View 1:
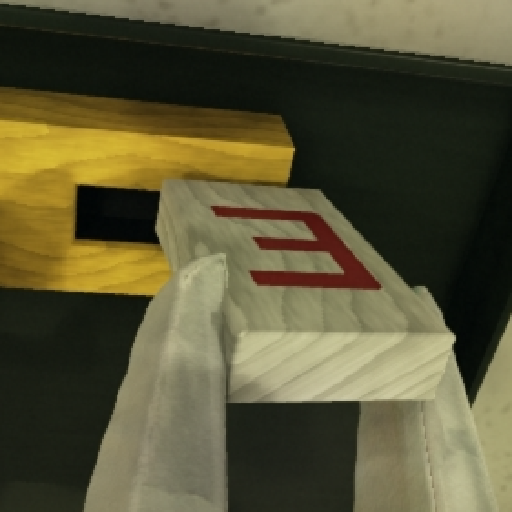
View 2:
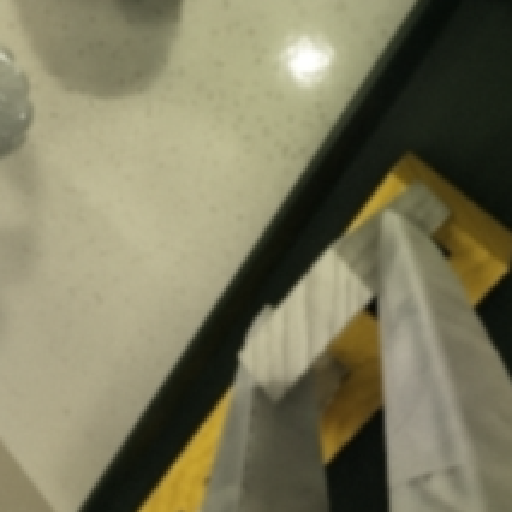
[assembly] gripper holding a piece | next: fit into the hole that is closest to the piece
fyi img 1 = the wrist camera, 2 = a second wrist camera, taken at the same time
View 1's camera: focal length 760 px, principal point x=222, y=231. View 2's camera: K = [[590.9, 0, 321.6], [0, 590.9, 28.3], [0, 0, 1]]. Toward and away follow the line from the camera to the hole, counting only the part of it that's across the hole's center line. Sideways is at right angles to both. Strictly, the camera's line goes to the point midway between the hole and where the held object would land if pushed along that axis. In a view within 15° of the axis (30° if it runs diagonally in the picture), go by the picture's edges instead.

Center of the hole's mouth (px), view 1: x=159, y=221
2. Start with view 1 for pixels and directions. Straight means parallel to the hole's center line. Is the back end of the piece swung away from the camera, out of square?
No
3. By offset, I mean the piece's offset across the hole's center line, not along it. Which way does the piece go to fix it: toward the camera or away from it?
Away from the camera, 3.6 mm.
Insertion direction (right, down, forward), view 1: [-0.10, -0.52, 0.85]
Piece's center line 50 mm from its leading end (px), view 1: x=328, y=346
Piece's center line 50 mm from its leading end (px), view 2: x=314, y=315
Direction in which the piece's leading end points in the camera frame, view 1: [-0.25, -0.43, 0.87]
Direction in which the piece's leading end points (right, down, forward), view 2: [0.45, 0.00, 0.89]
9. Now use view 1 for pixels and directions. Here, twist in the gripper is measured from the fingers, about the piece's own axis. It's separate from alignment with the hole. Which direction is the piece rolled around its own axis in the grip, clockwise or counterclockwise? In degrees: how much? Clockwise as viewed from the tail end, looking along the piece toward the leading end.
Counterclockwise, 12 degrees
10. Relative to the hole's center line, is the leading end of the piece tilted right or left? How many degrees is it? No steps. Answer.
Left, 9 degrees
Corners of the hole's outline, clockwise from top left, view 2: x=411, y=220, x=453, y=255, x=386, y=332, x=349, y=299
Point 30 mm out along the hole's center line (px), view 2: x=360, y=344
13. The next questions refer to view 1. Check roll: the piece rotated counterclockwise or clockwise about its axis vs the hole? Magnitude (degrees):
Clockwise, 3 degrees
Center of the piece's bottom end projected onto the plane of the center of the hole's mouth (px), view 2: x=404, y=226
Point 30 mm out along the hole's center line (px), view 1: x=165, y=305
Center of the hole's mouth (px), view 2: x=398, y=278
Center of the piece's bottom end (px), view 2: x=397, y=236
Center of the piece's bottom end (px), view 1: x=238, y=209
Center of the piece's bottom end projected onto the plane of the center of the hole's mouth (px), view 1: x=235, y=195
